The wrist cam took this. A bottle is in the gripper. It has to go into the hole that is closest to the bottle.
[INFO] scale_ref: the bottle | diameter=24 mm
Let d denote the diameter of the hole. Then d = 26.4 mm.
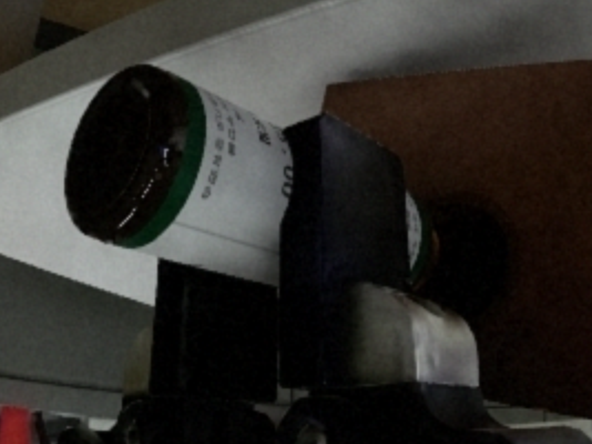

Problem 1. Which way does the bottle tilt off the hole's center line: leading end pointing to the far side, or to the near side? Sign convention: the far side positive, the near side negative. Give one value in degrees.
1
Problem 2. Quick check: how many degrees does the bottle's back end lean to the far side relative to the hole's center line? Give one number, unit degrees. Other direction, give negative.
-1
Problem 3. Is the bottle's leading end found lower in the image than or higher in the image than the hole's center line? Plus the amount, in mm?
lower, 2.1 mm
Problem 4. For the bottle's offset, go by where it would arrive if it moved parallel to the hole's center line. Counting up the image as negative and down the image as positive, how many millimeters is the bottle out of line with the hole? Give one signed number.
+2.1 mm
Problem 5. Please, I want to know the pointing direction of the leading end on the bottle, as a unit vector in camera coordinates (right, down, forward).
[0.63, 0.28, 0.72]
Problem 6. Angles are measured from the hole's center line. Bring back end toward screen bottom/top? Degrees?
Toward screen top, 2°
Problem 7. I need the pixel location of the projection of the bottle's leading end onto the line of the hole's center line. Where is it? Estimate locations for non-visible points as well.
(426, 252)
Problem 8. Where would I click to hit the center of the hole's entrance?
(451, 263)
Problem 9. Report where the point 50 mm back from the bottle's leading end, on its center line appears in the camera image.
(223, 188)
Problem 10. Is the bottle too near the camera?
No
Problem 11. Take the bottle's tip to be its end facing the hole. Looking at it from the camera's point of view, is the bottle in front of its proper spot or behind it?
behind
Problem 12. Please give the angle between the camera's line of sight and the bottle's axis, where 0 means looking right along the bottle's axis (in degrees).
34 degrees
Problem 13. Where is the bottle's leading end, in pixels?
(405, 254)
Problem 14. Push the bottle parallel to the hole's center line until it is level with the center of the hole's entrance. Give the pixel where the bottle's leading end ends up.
(430, 265)
